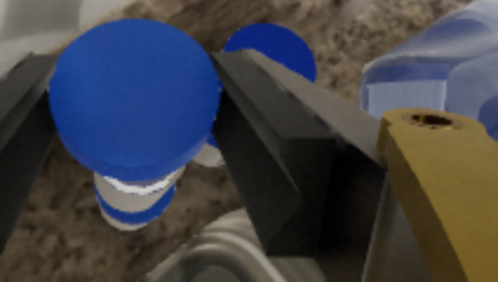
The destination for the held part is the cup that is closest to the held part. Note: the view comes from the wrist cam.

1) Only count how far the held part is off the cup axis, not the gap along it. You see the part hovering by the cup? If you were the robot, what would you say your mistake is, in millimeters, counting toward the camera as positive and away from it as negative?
+13.1 mm
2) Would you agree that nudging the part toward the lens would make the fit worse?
Yes
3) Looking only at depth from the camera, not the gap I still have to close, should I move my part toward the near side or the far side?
Toward the far side.
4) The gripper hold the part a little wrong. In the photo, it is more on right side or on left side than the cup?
Left side
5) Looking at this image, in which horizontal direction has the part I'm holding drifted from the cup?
To the left.
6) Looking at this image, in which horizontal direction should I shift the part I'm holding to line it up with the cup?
To the right.
